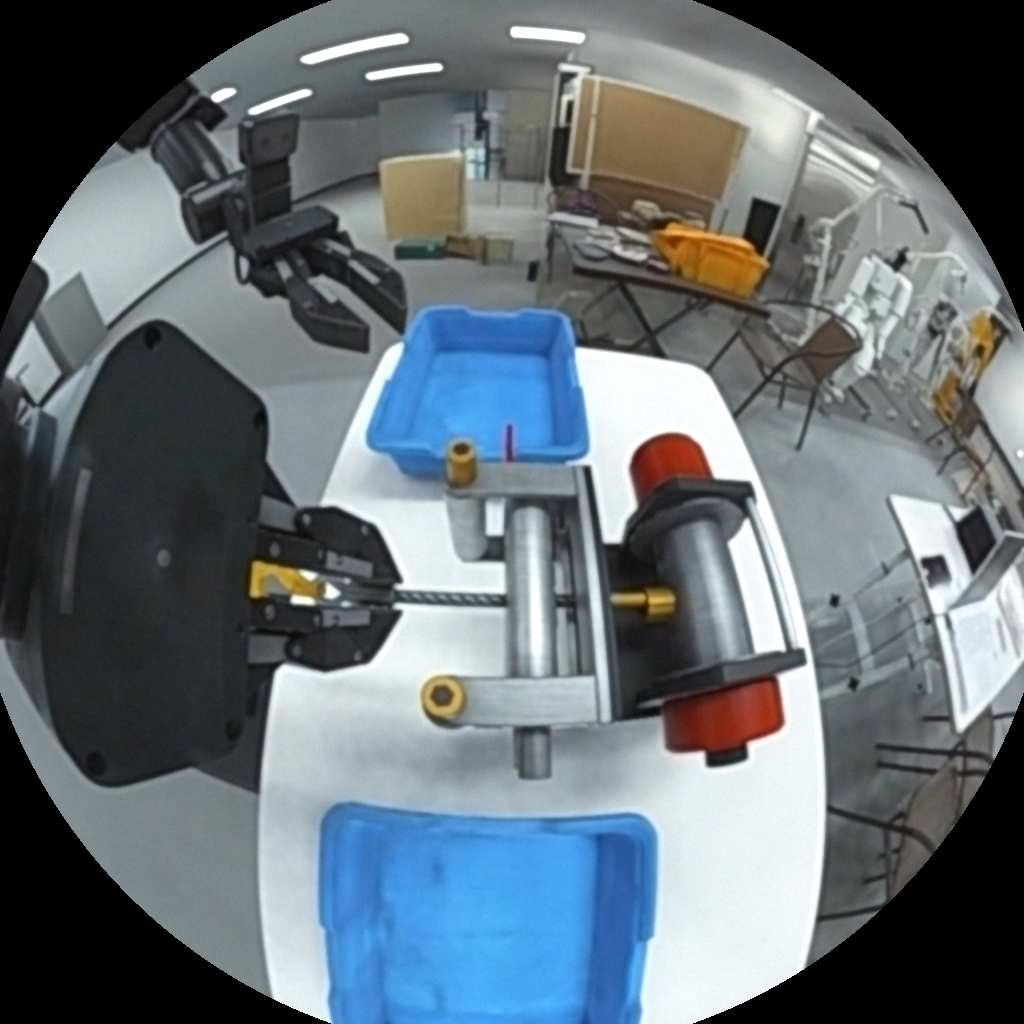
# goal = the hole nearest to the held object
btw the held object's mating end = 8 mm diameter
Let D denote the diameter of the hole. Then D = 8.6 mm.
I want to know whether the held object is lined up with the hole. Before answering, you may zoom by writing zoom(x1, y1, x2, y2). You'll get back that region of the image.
zoom(580, 540, 680, 640)
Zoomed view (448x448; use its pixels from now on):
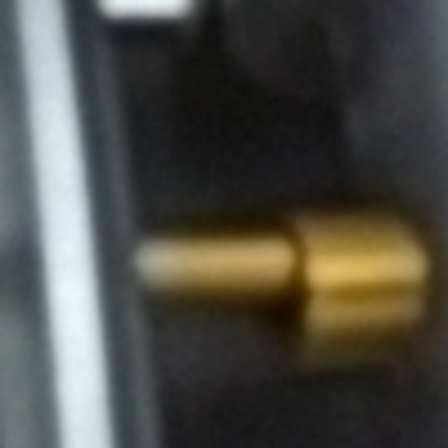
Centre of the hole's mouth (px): (280, 293)
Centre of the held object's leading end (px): (285, 266)
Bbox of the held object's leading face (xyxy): [272, 235, 298, 296]
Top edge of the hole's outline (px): (280, 258)
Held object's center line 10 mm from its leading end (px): (216, 268)
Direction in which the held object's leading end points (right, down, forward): [1.00, 0.04, 0.09]
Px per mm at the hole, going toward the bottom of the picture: 7.5
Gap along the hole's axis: 0.10 cm
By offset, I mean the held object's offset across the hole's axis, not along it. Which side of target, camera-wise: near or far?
Near.
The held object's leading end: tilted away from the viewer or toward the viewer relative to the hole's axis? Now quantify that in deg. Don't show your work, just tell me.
3 degrees away
